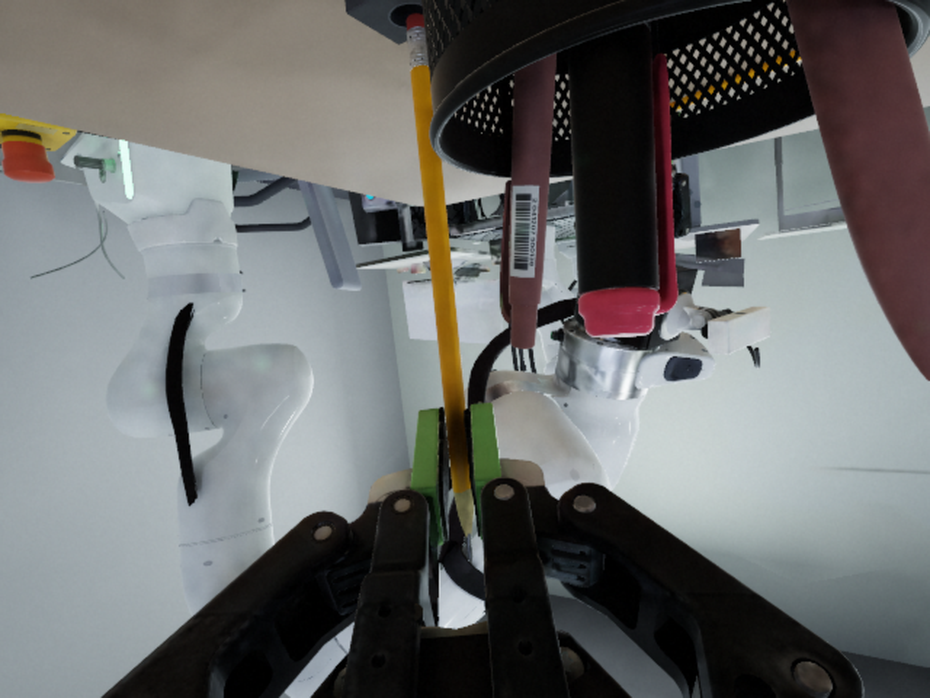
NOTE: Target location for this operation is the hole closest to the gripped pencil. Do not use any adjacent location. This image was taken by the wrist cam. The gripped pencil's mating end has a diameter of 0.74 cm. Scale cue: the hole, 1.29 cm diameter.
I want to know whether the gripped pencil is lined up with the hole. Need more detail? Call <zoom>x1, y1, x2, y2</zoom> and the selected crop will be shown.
<zoom>350, 0, 500, 150</zoom>
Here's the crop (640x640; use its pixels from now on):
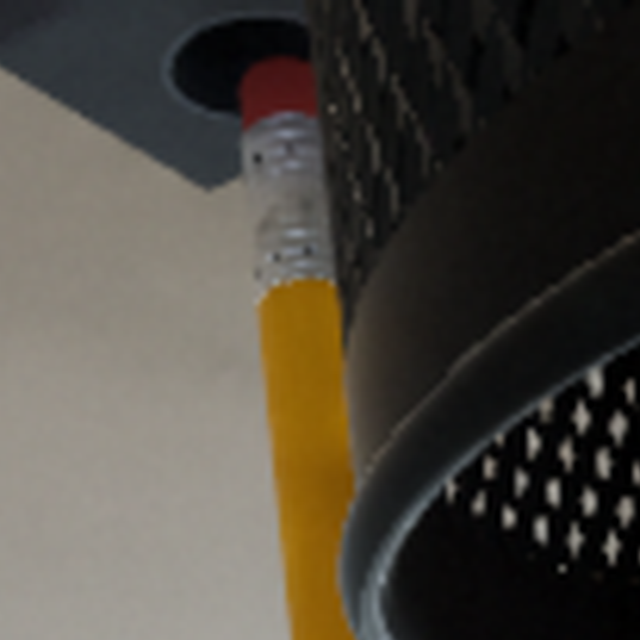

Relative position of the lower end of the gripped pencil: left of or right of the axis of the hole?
right

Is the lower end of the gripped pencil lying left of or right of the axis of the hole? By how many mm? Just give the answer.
right, 2 mm
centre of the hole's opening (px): (254, 68)
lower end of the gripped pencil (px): (282, 81)
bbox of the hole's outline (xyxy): [170, 16, 337, 116]
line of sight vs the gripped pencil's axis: 58 degrees
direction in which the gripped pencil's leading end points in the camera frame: [-0.10, -0.99, -0.06]
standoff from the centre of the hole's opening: 1 mm
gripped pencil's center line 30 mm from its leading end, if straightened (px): (327, 489)
